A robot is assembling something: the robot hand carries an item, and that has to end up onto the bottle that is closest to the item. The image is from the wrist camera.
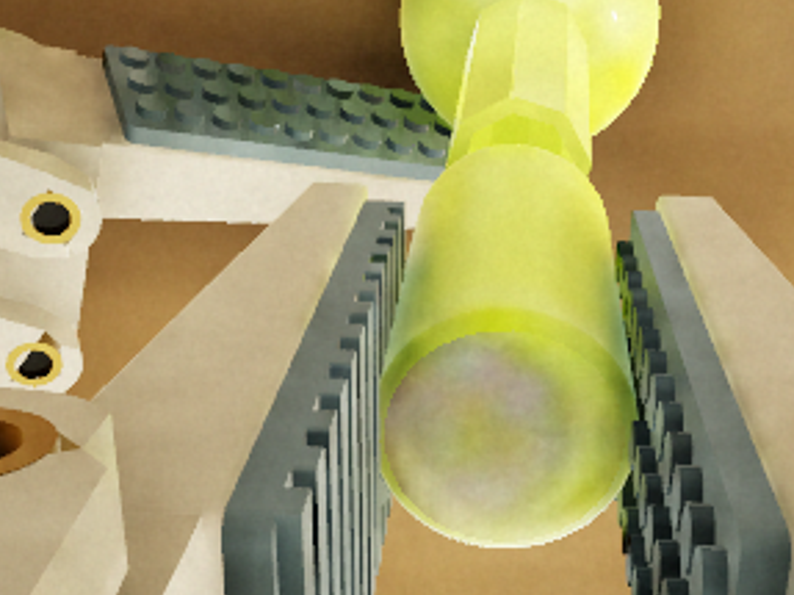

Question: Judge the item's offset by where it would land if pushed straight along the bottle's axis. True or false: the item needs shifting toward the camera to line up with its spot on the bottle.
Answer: True
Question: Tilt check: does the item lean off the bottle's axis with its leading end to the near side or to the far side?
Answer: far side
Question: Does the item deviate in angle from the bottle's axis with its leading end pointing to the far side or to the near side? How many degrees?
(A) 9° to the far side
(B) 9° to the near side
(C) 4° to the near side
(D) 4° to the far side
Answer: D
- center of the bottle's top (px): [517, 168]
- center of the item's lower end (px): [512, 236]
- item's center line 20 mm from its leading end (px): [508, 332]
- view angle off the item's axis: 20°
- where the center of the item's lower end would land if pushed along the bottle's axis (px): [514, 212]
